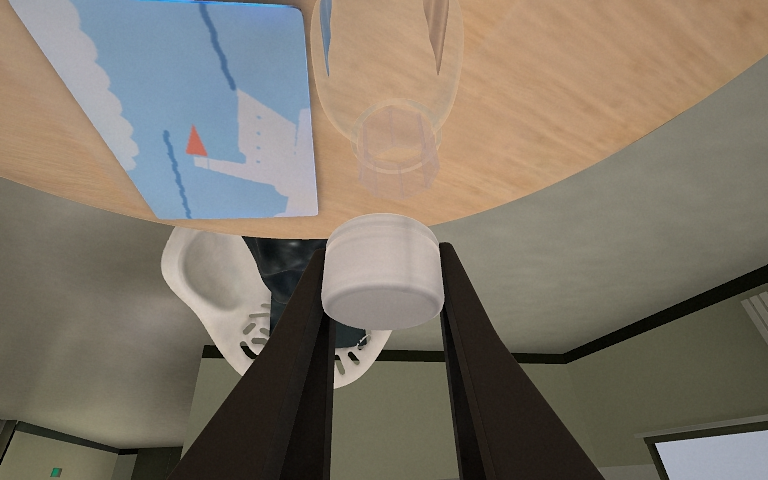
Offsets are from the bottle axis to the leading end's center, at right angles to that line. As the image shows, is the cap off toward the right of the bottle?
No
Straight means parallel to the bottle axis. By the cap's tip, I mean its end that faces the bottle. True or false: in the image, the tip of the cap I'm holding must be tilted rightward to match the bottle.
False
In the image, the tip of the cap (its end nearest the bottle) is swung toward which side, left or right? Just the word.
right
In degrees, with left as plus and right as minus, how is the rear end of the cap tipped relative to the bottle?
+3°
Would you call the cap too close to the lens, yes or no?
No
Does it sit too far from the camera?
Yes.
